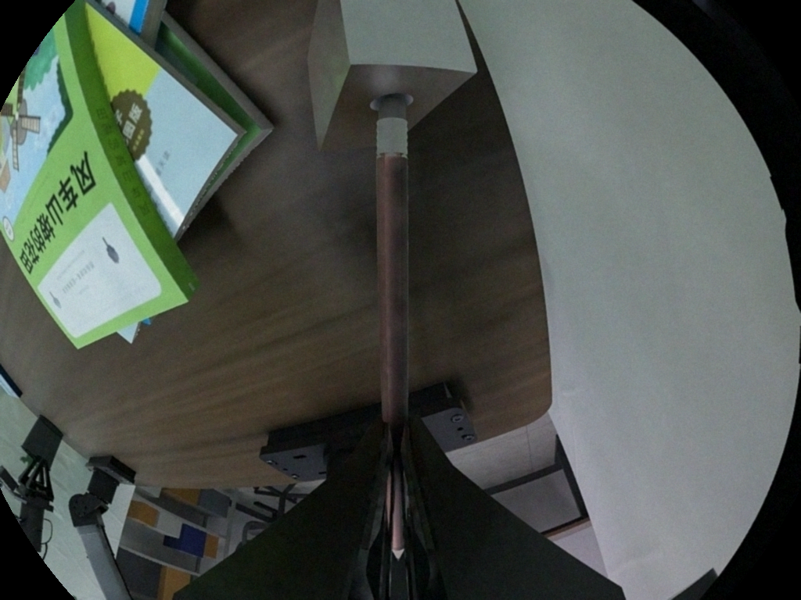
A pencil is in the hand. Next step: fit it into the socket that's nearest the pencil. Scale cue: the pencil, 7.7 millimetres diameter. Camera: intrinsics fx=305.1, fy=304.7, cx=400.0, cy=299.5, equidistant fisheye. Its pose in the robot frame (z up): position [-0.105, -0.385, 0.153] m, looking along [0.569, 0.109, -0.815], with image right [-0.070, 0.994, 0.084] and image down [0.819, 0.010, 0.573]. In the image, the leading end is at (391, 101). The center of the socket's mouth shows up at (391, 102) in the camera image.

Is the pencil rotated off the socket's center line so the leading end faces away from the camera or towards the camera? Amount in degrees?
towards, 1°

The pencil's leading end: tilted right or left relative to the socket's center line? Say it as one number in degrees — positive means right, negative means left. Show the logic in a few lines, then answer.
Leading end at (391, 101)
50 mm back along its center line: (393, 292)
If it were straight, that would be at (424, 290)
The difference has a component of 31.0 px left
At about 3.92 px/mm, that's 31.0 / 3.92 = 7.9 mm
Its rear end leans asin(7.9 / 50) = 9° that way, so its leading end points right
Final answer: 9

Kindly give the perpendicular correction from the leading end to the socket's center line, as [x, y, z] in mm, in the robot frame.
[0.8, 0.2, -2.0]

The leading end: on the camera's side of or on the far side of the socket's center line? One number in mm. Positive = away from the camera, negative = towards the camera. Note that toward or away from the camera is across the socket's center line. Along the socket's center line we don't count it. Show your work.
Leading end at (391, 101), socket at (391, 102)
Gap along the axis ≈ 0.7 mm
Pushed straight in, it lands at (391, 99)
Its miss has a component of 3.3 px towards the camera
Scale that way ≈ 1.51 px/mm
Offset = 3.3 / 1.51 = 2.2 mm
Final answer: -2.2

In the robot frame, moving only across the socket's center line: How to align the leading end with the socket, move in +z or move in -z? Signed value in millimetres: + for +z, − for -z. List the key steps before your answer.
Move right ≈ -0.1 mm, along [-0.24, 0.97, 0.06]
Move away from the camera ≈ 2.2 mm, along [0.37, 0.15, -0.92]
z: -0.1 × 0.06 + 2.2 × -0.92 = -2.0 mm
Final answer: -2.0

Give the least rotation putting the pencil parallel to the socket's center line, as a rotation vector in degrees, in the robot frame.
[-3, -2, 8]

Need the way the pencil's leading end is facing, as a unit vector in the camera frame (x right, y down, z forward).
[-0.01, -0.97, -0.24]
